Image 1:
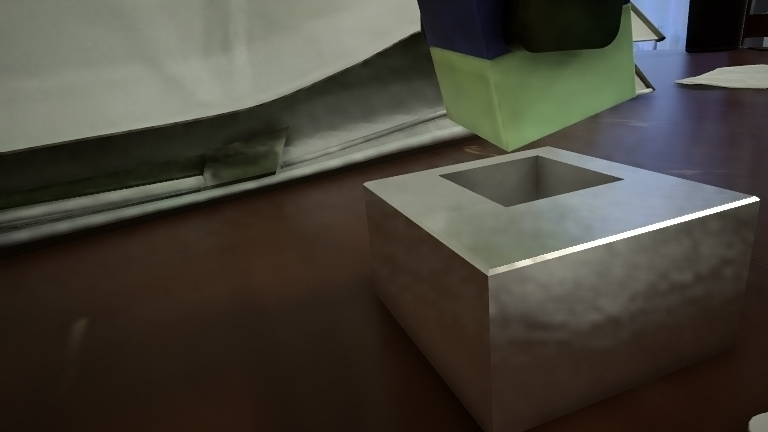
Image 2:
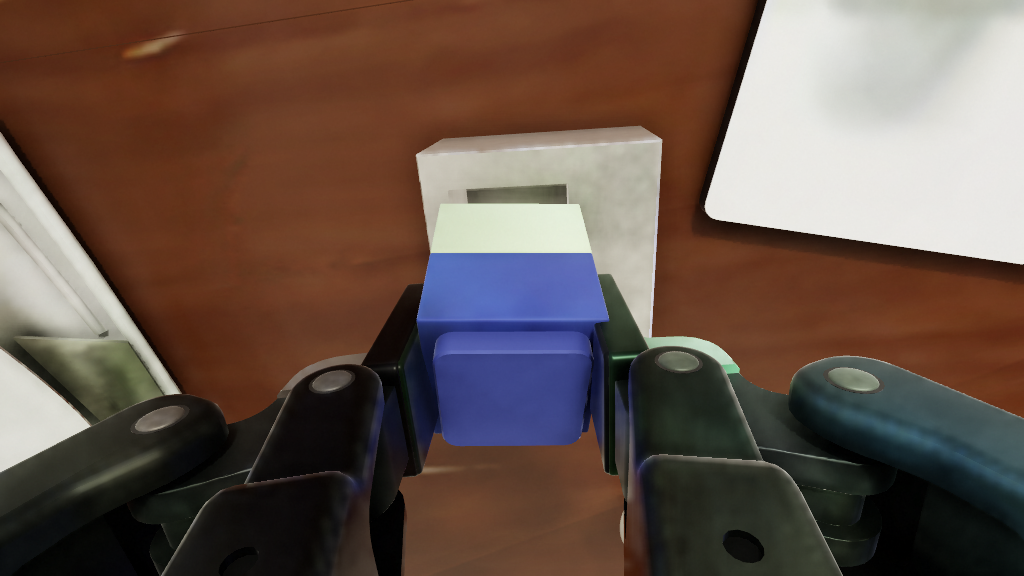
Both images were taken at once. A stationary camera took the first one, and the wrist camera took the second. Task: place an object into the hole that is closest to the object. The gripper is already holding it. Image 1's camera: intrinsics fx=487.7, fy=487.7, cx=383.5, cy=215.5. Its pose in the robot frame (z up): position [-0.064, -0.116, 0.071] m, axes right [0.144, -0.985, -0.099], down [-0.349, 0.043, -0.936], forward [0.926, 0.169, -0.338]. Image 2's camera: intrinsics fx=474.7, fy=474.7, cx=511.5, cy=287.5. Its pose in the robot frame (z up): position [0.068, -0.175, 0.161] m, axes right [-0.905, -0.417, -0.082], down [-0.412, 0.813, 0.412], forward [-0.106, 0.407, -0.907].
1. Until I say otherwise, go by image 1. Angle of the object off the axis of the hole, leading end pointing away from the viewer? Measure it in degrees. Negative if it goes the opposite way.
12

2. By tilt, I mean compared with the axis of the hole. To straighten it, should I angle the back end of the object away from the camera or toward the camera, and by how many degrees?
Away from the camera, 12 degrees

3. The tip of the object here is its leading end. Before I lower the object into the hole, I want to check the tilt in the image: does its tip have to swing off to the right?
No

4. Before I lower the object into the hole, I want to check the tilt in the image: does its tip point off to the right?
Yes

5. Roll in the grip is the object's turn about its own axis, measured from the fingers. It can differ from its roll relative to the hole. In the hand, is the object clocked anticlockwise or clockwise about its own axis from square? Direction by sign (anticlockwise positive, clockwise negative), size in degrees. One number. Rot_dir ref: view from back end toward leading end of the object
-4

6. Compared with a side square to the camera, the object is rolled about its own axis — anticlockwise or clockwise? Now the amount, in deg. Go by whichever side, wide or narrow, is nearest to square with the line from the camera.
29 degrees anticlockwise

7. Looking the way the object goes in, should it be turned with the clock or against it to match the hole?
Against it

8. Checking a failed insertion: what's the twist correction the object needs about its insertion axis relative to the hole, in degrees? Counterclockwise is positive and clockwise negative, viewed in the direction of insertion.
5°

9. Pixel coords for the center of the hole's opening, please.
[524, 177]

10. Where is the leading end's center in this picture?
[533, 109]

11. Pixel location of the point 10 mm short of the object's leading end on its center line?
[526, 68]

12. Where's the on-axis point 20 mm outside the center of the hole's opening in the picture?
[524, 96]

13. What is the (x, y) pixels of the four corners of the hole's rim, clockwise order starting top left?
[437, 175], [537, 155], [625, 179], [506, 207]

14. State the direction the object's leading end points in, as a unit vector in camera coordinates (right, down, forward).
[0.31, 0.83, 0.47]

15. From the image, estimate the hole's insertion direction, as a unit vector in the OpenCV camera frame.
[0.10, 0.94, 0.34]

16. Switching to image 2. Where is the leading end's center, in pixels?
[509, 259]

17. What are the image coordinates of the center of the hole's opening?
[511, 244]

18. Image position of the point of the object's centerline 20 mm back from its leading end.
[510, 313]

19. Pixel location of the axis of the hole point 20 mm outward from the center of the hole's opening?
[504, 271]

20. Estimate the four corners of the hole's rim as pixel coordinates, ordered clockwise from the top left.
[447, 190], [568, 183], [570, 294], [461, 298]

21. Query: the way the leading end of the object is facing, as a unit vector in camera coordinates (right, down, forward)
[-0.02, -0.63, 0.78]

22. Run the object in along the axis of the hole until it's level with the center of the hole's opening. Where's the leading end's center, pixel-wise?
[514, 238]

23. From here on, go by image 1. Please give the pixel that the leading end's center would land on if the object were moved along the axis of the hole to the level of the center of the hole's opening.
[532, 176]

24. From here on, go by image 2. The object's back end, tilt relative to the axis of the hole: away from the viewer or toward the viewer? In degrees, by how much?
13 degrees away

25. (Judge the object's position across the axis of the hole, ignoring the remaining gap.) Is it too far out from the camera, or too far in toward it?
Too far in toward the camera, 2.0 mm.
